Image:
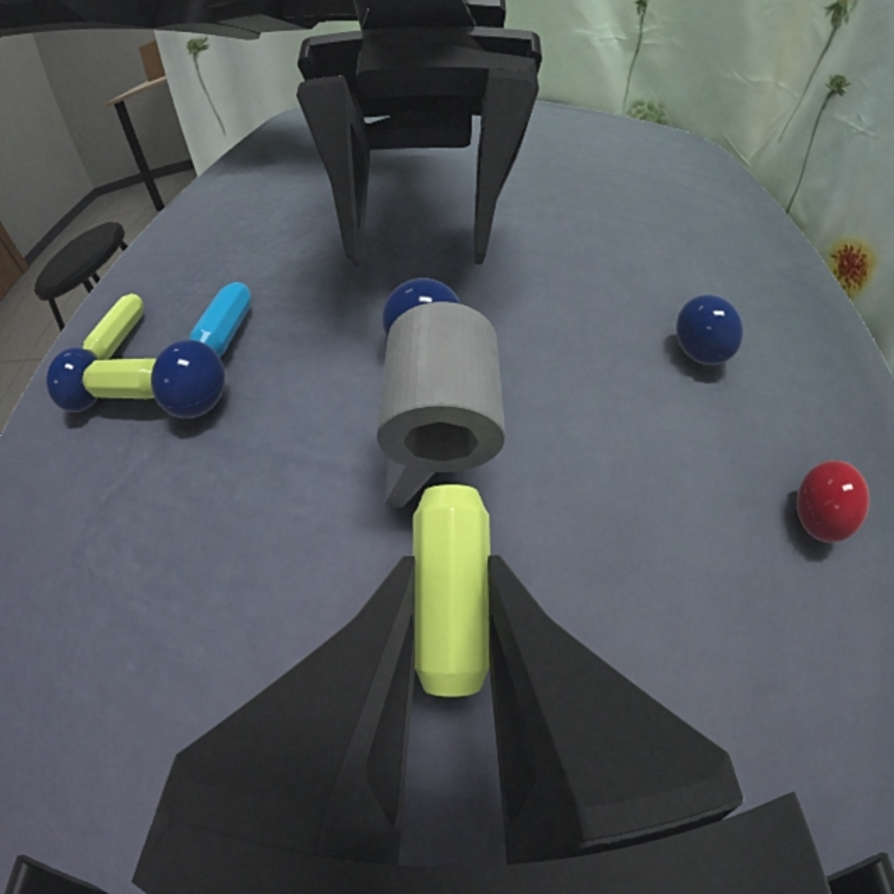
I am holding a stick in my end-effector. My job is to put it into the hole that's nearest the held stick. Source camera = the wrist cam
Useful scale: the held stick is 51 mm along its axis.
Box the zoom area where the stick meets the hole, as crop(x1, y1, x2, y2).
crop(220, 330, 660, 770)
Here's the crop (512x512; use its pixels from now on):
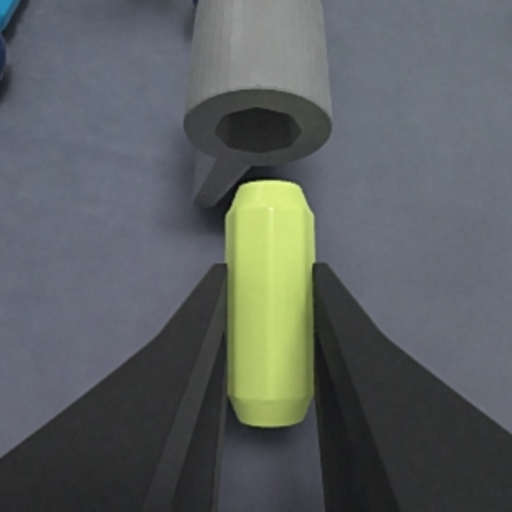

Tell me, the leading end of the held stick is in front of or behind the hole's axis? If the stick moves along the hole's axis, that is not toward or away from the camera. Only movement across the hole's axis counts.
behind

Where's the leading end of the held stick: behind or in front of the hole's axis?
behind

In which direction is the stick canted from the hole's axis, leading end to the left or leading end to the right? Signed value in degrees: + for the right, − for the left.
-0.5

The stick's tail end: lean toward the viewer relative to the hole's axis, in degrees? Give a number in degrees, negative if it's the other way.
-11.9
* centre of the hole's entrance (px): (257, 132)
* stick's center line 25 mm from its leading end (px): (270, 300)
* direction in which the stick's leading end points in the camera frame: [-0.01, -0.95, 0.32]
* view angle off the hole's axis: 58.8°
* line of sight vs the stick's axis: 76.9°
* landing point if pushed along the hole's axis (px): (269, 140)
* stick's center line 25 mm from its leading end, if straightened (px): (269, 297)
